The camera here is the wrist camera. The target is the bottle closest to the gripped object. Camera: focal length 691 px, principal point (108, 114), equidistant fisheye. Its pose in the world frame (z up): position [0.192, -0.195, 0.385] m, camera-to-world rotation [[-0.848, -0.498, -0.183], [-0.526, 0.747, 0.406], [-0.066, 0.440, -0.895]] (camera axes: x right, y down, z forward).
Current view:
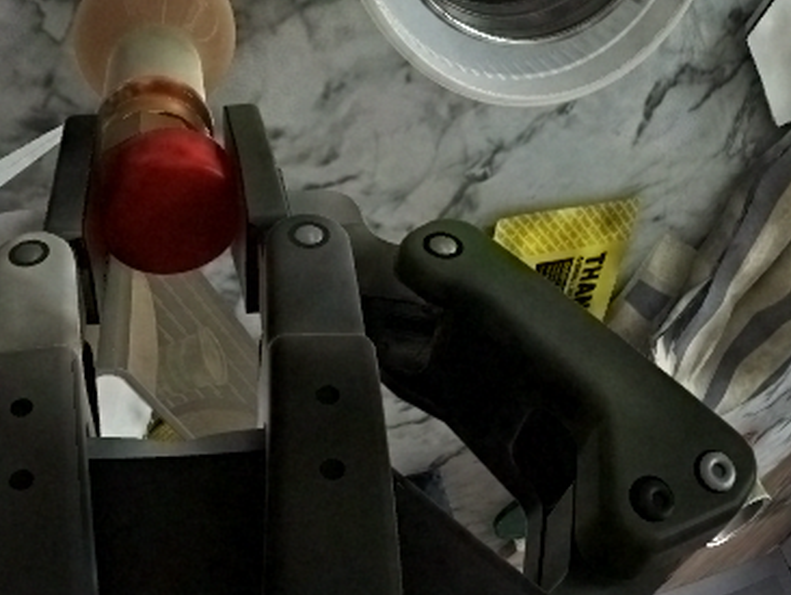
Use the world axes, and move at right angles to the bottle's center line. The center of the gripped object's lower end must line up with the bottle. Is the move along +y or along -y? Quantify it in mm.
2 mm +y
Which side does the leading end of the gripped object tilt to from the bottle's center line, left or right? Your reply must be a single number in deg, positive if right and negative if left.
1
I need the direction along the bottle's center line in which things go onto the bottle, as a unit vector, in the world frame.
[0.00, 0.00, -1.00]
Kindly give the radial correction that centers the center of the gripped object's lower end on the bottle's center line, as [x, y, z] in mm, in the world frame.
[3.0, 1.9, 0.0]
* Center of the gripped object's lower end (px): (166, 184)
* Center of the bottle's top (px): (147, 182)
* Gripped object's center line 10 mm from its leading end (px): (165, 214)
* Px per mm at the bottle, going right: 5.3
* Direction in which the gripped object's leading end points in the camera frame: [0.08, -0.44, 0.90]
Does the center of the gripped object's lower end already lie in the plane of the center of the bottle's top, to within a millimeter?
Yes
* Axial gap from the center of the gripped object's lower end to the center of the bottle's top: 1 mm
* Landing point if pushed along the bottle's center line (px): (166, 183)
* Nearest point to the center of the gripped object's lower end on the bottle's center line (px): (147, 184)
